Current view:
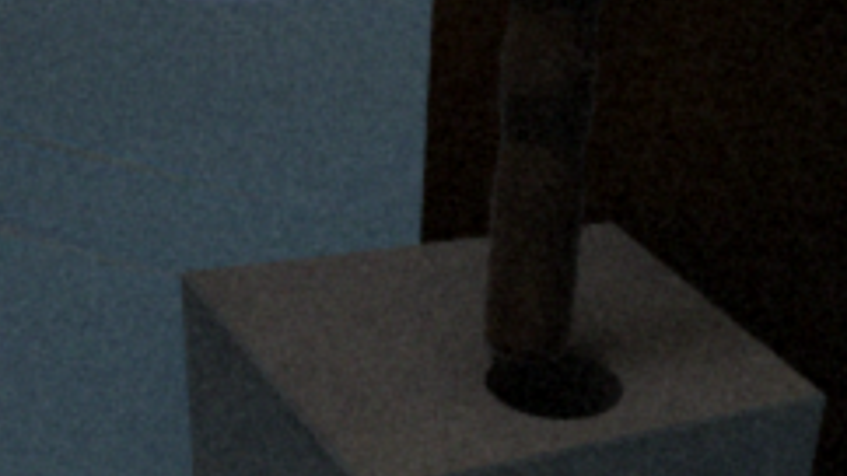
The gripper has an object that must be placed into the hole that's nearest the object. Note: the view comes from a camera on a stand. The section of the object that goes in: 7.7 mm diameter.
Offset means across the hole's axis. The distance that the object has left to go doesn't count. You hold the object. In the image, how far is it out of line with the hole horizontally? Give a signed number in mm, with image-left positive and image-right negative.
+3 mm

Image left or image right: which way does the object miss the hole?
Image left

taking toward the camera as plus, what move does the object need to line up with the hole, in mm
+2 mm

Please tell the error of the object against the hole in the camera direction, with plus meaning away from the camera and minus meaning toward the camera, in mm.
+2 mm
